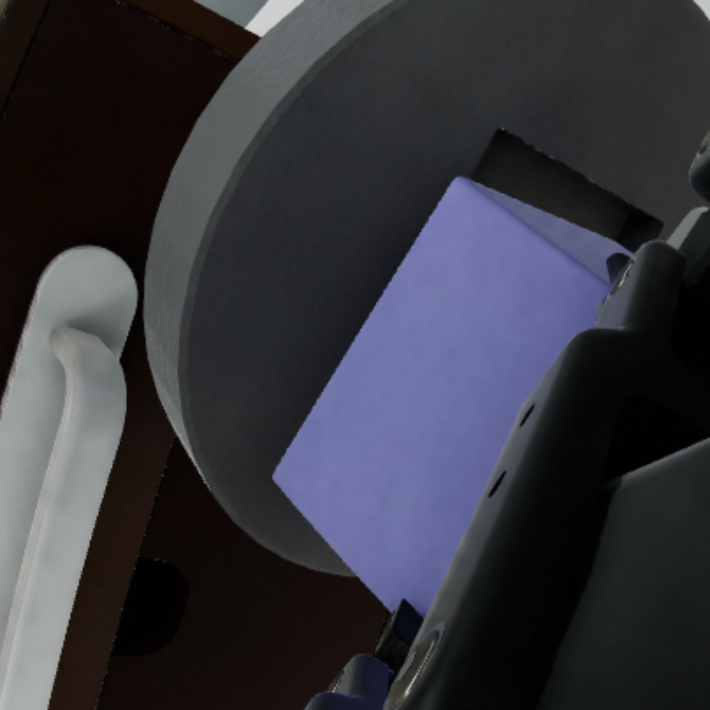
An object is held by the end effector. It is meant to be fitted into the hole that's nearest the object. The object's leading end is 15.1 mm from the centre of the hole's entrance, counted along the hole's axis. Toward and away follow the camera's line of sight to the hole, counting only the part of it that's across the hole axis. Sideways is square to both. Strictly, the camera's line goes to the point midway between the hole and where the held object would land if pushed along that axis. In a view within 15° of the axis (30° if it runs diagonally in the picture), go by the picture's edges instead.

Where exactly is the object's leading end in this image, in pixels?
[459, 347]
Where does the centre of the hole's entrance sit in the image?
[522, 304]
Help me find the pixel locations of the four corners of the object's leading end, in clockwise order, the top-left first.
[454, 171], [613, 239], [463, 464], [267, 477]
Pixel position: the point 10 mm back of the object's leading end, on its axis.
[497, 380]
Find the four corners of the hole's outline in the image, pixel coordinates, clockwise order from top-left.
[498, 125], [665, 223], [541, 439], [347, 399]
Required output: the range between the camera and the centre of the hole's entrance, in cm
19.0 cm
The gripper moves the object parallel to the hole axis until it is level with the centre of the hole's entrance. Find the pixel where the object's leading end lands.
[415, 309]
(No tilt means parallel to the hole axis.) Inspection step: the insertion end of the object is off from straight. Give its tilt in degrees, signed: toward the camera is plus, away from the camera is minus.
14°
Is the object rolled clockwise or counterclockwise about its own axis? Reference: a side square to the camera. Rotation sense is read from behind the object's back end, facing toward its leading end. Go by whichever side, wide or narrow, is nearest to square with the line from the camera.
Counterclockwise
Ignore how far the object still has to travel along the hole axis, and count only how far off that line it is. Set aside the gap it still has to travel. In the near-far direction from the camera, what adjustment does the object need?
Move it farther from the camera.
